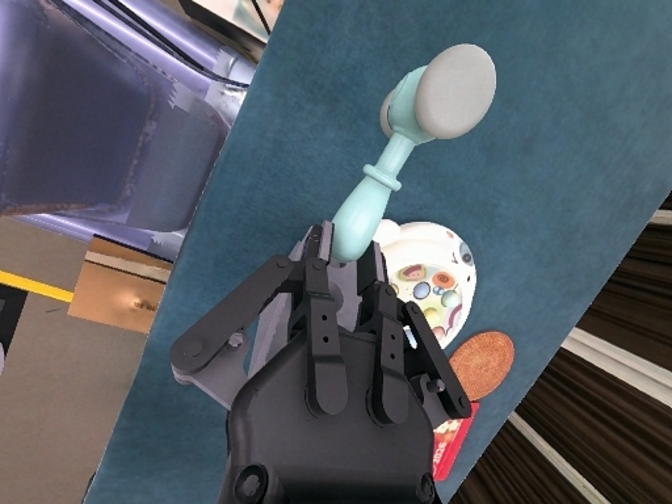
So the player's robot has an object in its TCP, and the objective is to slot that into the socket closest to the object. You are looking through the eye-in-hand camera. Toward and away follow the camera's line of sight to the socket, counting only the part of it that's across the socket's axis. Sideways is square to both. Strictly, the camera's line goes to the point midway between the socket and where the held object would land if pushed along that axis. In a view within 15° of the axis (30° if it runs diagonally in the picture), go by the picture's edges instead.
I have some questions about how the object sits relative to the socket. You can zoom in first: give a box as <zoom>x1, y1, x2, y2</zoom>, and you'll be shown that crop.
<zoom>150, 70, 460, 380</zoom>
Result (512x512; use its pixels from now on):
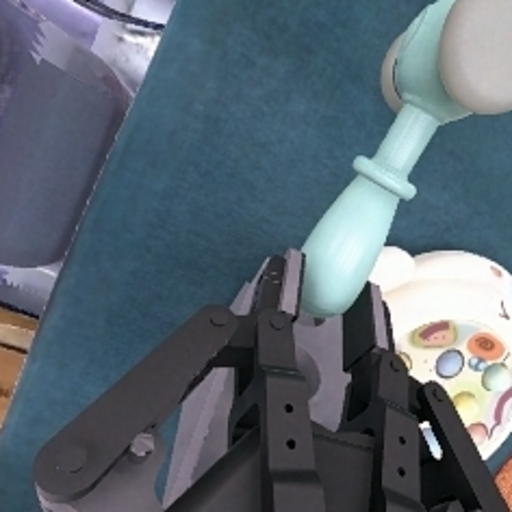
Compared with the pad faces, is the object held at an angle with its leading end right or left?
left
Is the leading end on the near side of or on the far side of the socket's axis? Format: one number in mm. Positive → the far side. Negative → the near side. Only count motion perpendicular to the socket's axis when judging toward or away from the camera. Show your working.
Leading end at [307, 312], socket at [290, 370]
Gap along the axis ≈ 34.0 mm
Pushed straight in, it lands at [275, 349]
Its miss has a component of 4.7 px to the far side
Scale that way ≈ 1.49 px/mm
Offset = 4.7 / 1.49 = 3.2 mm
=> 3.2
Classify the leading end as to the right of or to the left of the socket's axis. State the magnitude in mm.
left, 13.0 mm
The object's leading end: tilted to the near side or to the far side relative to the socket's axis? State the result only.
near side
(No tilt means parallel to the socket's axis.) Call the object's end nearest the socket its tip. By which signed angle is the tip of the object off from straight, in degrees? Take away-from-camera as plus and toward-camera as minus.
-17°
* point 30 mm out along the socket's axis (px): [320, 339]
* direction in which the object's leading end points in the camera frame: [-0.47, 0.81, 0.36]
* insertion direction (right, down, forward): [-0.49, 0.60, 0.64]
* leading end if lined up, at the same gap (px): [325, 334]
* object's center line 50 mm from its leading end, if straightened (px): [372, 234]
